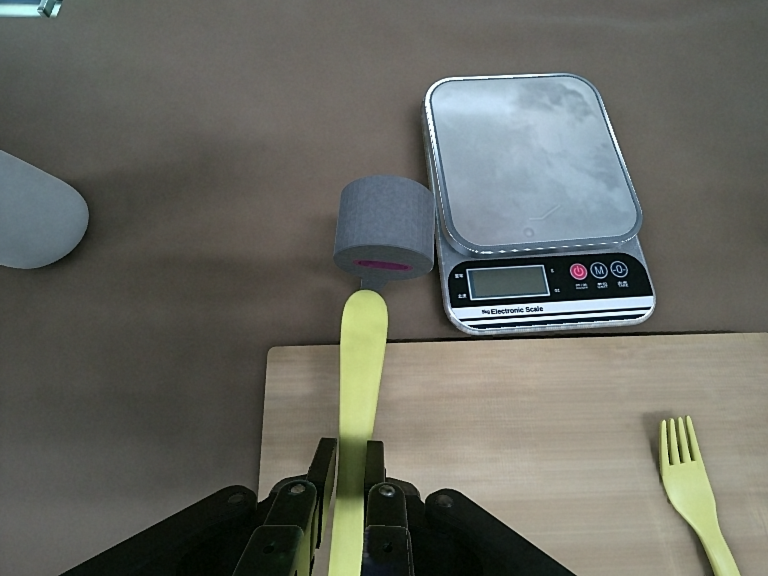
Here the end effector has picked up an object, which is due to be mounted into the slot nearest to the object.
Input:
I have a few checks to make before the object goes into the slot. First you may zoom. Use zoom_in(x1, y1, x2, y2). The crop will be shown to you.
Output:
zoom_in(210, 170, 470, 430)
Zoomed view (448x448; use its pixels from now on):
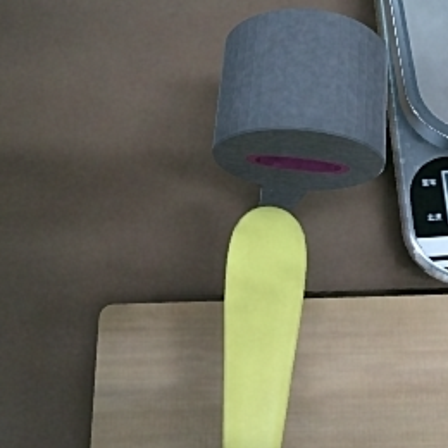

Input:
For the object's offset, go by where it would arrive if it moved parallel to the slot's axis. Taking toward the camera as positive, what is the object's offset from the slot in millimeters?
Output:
-6.4 mm

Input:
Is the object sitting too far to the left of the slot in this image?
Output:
Yes

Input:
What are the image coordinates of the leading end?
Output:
(271, 207)

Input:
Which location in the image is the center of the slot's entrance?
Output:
(298, 164)

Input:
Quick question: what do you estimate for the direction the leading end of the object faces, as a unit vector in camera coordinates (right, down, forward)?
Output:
[0.07, -0.95, 0.30]

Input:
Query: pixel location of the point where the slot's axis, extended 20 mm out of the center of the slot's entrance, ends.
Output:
(293, 229)

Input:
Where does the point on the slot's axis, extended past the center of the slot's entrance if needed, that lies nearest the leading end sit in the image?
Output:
(295, 202)

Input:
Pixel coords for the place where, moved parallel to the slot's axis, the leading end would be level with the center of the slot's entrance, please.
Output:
(274, 169)
